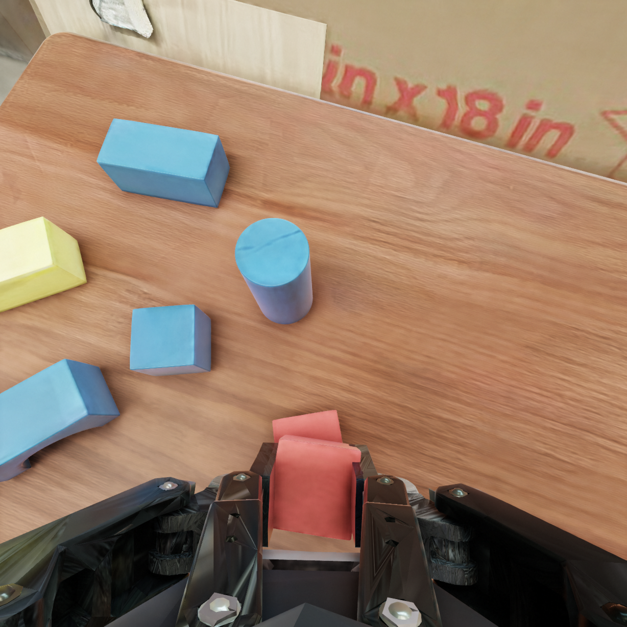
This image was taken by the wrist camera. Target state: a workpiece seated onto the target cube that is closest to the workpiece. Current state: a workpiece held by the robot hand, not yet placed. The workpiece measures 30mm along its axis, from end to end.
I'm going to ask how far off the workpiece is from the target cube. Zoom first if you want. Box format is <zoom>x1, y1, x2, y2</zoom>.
<zoom>200, 360, 440, 600</zoom>
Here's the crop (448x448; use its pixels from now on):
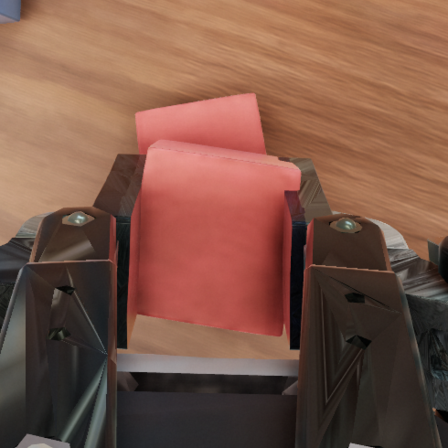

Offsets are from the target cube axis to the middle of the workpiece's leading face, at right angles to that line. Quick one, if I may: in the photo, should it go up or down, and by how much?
Up, 9.6 mm

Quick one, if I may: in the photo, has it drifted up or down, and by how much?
Down, 9.6 mm

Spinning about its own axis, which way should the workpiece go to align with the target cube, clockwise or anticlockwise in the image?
It should go anticlockwise.

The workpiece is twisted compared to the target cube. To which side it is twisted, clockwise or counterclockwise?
Clockwise

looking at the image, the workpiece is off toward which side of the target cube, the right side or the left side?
the right side

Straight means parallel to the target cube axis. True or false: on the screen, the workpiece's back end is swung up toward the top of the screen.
False

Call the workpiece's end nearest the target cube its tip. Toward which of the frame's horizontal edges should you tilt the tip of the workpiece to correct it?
Toward the bottom edge

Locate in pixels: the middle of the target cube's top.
[204, 168]

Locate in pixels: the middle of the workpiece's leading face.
[213, 214]

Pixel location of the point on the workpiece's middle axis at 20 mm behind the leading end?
[213, 231]

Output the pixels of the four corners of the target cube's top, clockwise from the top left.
[132, 111], [256, 91], [279, 228], [150, 250]

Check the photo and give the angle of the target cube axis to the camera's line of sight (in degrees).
4.3

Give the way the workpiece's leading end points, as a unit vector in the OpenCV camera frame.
[0.01, 0.24, 0.97]

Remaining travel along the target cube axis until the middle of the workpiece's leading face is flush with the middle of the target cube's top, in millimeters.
Can't tell exactly when looking along the axis: probably 0 to 9 mm. A look from the side would settle it.

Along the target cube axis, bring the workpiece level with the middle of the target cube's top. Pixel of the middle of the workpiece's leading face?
[213, 214]
